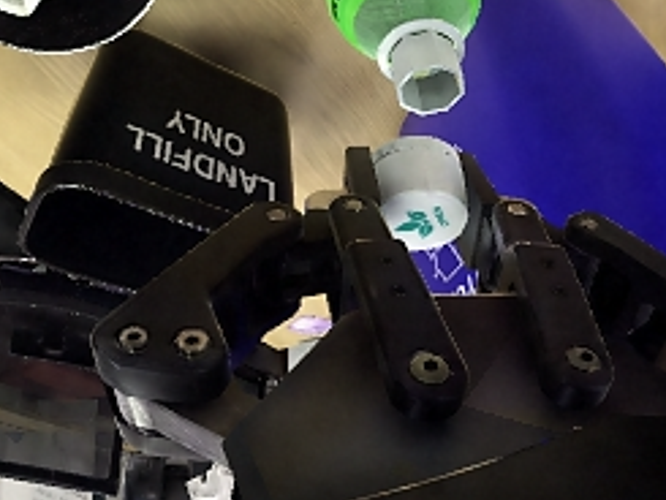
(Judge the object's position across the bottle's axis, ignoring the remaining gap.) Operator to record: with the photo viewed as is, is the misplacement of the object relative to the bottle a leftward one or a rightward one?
Leftward
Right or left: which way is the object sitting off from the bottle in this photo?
left
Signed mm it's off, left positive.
11.1 mm
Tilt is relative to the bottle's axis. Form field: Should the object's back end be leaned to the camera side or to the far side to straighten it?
The back end should be leaned 5.2° to the far side.
